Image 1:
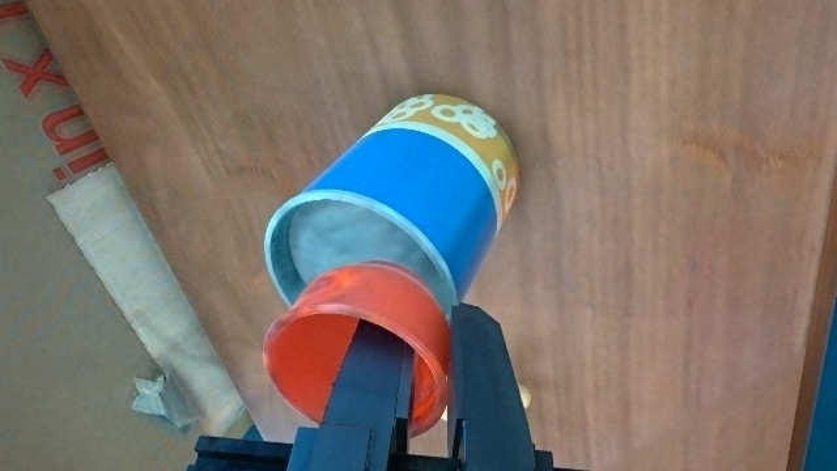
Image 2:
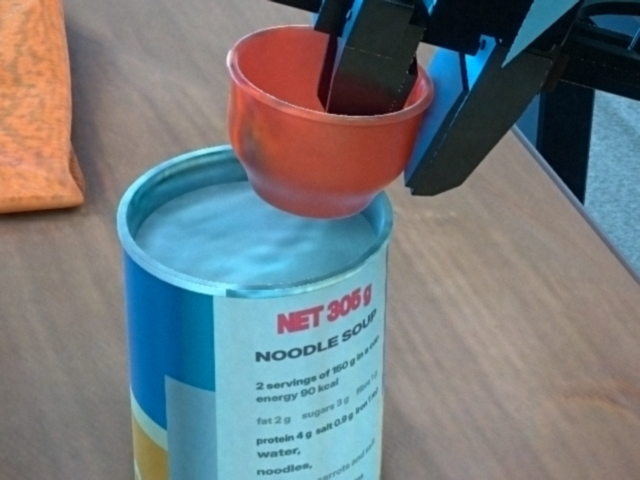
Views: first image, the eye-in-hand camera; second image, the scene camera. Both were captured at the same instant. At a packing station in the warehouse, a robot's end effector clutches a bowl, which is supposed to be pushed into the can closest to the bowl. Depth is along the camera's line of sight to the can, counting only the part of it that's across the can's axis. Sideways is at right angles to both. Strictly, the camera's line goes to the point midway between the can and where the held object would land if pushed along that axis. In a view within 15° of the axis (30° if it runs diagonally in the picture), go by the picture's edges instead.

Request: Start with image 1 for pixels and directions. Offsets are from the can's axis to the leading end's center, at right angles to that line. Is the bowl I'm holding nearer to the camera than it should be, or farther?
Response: It's nearer than it should be.
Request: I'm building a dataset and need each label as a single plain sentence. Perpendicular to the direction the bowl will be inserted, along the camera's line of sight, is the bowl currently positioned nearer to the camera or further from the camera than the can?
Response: It is positioned nearer to the camera.
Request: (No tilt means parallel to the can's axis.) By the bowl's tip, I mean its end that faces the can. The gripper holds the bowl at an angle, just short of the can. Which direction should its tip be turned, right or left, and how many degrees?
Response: Right, 7 degrees
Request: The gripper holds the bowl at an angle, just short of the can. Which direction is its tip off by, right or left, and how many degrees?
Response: Left, 7 degrees
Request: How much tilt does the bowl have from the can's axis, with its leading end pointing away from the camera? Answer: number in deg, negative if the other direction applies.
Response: 5
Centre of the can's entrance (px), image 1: (354, 286)
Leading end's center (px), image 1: (388, 297)
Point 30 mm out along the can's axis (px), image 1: (301, 356)
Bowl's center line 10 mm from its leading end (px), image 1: (378, 320)
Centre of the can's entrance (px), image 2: (255, 211)
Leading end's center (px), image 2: (309, 192)
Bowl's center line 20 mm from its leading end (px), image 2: (323, 116)
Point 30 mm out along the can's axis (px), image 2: (254, 97)
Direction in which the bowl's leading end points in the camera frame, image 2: [-0.16, 0.85, 0.50]
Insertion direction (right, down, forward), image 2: [-0.01, 0.84, 0.54]
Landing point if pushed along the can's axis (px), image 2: (309, 204)
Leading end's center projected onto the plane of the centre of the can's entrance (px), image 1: (392, 290)
